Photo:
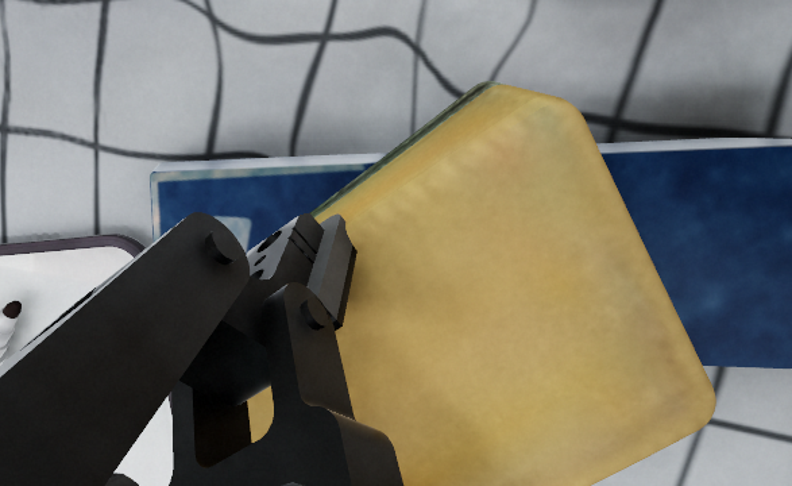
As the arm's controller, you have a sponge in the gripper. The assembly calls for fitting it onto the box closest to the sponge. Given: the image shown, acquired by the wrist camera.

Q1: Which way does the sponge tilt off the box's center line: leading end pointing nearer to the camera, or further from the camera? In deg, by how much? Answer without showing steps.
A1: nearer, 6 degrees

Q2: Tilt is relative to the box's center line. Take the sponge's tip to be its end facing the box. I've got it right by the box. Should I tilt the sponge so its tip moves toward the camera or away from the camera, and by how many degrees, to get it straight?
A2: Tip away from the camera, 6°

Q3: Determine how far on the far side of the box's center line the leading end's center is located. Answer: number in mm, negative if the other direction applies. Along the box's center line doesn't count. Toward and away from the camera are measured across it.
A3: +16

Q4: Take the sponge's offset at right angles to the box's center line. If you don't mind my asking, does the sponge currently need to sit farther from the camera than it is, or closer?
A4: closer

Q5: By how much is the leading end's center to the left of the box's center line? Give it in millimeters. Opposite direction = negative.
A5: +14

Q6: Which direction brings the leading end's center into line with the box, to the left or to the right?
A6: right

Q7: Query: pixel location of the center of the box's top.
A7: (471,261)

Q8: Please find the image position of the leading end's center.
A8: (405,314)

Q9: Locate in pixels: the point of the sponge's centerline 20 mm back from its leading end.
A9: (394,351)

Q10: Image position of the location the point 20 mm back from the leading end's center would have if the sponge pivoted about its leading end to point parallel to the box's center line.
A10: (395,343)

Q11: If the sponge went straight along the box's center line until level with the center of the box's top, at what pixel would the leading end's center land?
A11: (409,304)

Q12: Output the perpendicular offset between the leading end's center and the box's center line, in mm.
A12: 21 mm
